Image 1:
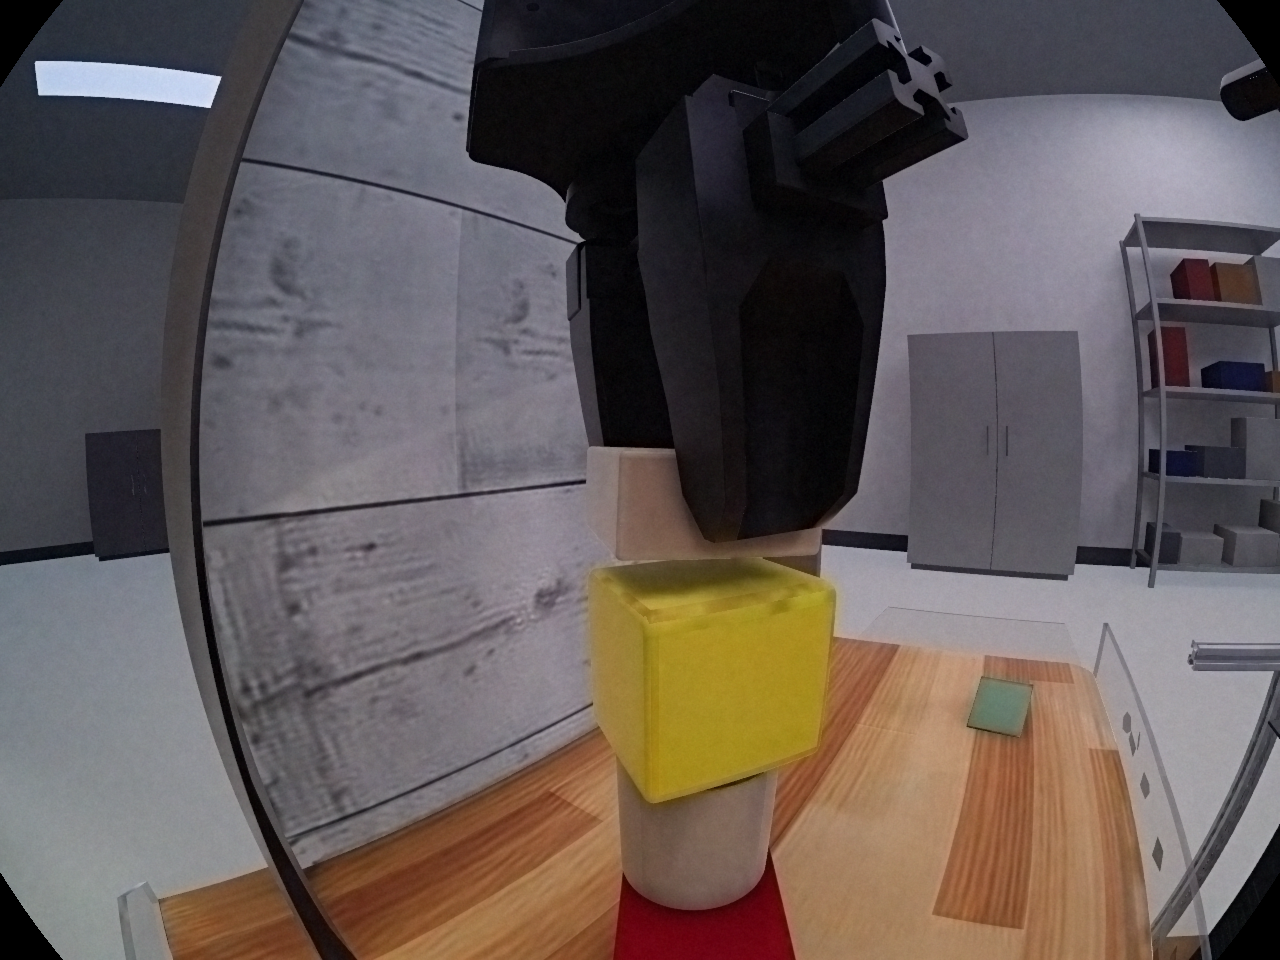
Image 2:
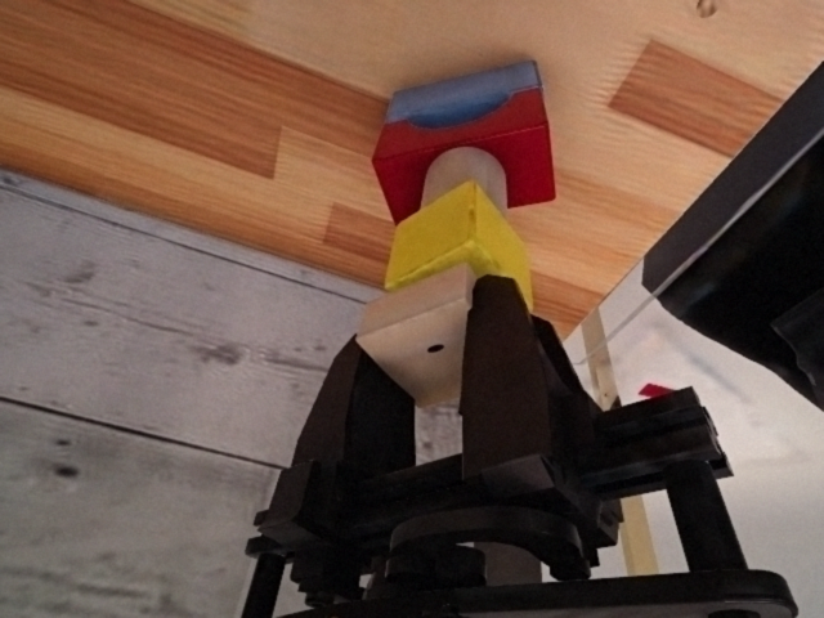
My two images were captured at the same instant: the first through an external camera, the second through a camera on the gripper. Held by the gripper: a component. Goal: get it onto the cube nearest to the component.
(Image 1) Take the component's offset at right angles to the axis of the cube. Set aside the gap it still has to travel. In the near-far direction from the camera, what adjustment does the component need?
Move it nearer the camera.
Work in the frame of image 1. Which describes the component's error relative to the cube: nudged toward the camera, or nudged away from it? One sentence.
It's nudged away from the camera.
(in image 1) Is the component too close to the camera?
No.
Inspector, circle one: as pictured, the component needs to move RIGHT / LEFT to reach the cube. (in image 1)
Right
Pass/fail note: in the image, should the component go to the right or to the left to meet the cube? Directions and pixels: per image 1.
To the right
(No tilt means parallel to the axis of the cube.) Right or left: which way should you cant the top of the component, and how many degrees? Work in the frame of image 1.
Left, 3 degrees
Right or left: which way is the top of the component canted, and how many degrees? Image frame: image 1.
Right, 3 degrees
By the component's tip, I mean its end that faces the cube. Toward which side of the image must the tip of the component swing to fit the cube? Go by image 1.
Right
